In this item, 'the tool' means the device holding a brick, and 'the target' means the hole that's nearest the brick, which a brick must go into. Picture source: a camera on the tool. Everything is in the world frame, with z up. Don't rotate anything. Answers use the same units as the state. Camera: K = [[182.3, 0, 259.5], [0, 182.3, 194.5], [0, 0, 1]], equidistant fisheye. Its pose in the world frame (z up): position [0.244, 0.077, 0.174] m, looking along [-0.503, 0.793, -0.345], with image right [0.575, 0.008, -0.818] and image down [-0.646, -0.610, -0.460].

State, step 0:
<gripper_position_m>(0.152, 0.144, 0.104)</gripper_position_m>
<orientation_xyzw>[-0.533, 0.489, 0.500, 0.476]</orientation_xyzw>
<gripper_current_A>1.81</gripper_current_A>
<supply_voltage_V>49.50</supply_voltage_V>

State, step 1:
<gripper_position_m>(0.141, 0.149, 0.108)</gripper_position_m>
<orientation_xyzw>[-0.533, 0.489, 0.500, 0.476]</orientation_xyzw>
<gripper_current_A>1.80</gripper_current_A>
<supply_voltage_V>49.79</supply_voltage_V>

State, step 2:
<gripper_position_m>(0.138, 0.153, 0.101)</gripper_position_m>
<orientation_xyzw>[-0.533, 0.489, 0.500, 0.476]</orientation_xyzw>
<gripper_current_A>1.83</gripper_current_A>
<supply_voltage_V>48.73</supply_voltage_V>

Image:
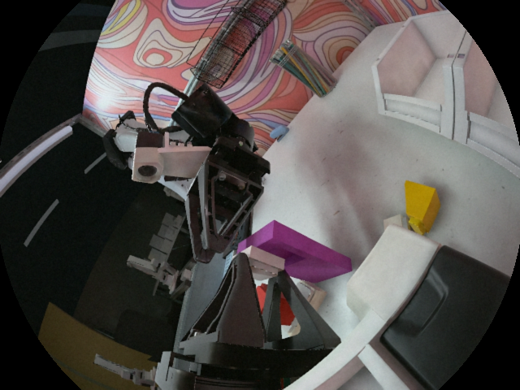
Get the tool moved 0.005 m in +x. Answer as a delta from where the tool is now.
(0.005, 0.000, 0.000)
